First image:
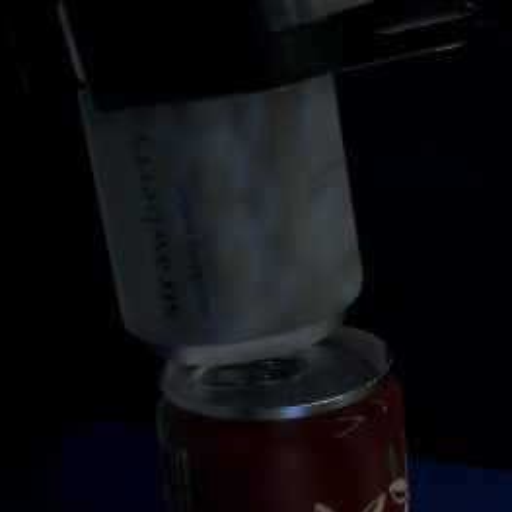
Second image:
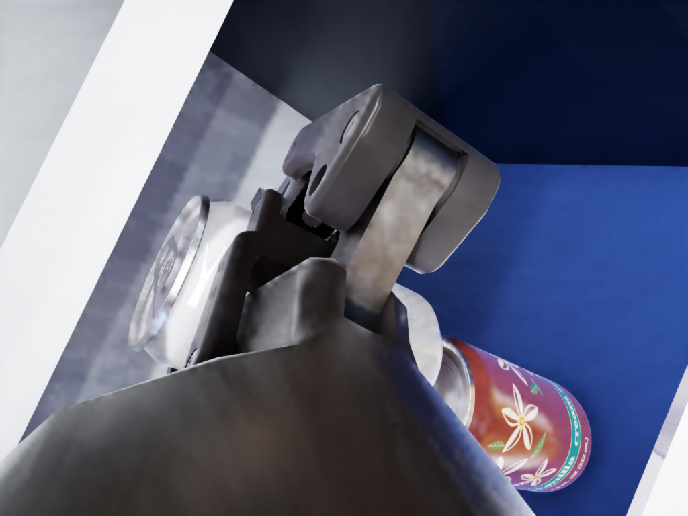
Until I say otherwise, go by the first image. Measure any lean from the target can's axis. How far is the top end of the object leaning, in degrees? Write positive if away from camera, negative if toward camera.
+3°
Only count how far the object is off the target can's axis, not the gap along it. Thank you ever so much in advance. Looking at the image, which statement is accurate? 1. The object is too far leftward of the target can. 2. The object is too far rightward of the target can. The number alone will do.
1
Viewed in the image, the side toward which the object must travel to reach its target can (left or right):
Right
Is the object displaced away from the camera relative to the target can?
Yes
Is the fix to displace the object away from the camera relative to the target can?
No
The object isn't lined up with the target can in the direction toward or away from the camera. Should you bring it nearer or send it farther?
Nearer
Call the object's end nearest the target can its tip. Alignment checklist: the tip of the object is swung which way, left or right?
right
